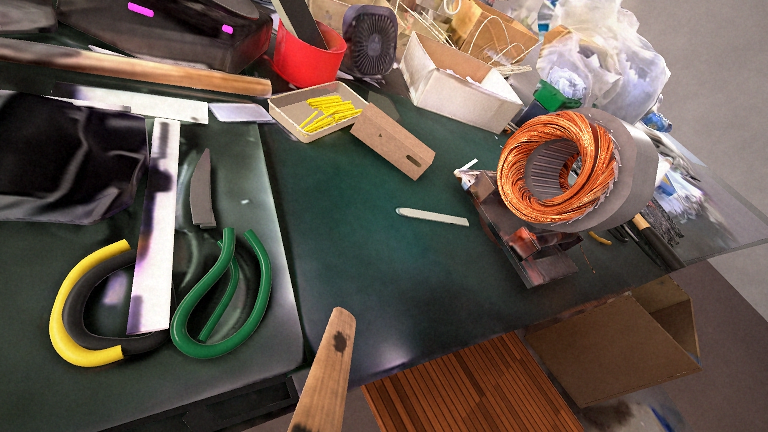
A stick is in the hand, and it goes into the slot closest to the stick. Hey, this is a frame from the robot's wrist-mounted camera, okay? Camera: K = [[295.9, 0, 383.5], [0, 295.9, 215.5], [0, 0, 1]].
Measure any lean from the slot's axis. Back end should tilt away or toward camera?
away

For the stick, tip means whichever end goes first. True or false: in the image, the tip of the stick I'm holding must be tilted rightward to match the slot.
True

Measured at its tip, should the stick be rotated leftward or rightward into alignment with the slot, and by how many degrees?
Rightward, 6.2°

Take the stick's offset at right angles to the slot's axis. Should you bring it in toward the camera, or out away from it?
In toward the camera

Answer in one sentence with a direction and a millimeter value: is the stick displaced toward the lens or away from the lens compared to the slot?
It is displaced 12 mm away from the lens.

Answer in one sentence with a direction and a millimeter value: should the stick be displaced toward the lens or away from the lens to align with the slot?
It should be displaced 12 mm toward the lens.
